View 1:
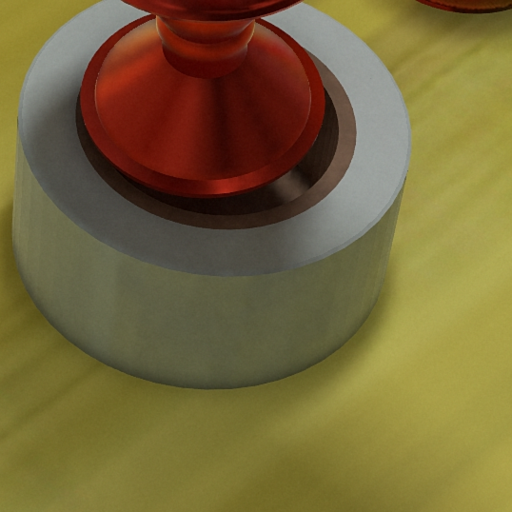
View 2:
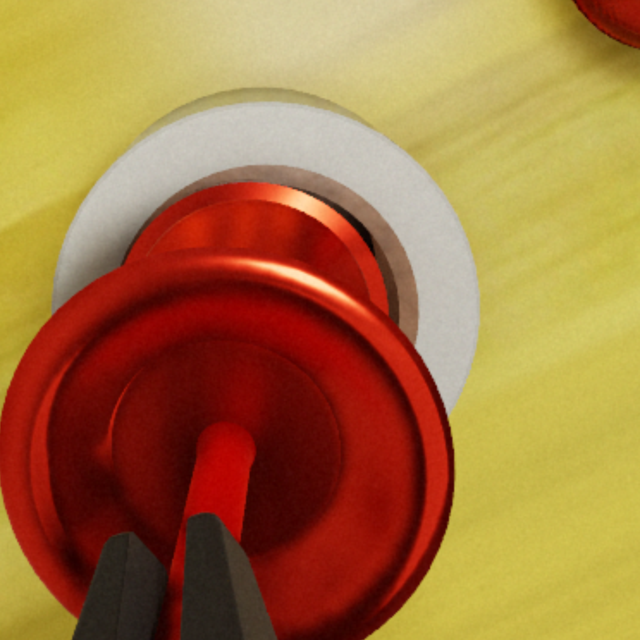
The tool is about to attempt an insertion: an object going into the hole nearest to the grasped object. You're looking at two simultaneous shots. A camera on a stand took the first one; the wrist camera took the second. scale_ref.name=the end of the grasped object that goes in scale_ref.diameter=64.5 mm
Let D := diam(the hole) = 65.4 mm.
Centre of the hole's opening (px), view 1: [217, 121]
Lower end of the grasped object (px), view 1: [203, 102]
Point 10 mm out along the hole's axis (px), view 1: [220, 95]
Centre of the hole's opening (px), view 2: [265, 316]
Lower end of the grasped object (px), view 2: [251, 313]
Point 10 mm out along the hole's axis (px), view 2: [266, 329]
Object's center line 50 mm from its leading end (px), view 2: [234, 403]
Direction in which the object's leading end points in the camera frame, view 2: [0.08, -0.14, 0.99]
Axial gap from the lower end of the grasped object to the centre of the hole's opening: 6 mm
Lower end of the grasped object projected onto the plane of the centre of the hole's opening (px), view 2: [250, 306]
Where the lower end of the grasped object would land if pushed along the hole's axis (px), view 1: [201, 116]
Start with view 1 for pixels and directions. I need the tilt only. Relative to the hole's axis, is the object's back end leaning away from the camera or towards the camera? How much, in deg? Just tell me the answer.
Towards, 3.0°
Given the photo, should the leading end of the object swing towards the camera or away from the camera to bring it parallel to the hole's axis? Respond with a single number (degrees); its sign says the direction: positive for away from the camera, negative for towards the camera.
-3.0
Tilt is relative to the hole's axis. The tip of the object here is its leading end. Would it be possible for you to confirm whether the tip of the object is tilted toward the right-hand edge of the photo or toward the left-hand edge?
It is tilted toward the right-hand edge.
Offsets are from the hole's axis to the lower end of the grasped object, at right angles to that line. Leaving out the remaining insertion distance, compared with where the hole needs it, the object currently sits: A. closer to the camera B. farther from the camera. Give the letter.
B
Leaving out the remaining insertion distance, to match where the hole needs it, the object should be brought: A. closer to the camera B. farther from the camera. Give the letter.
A
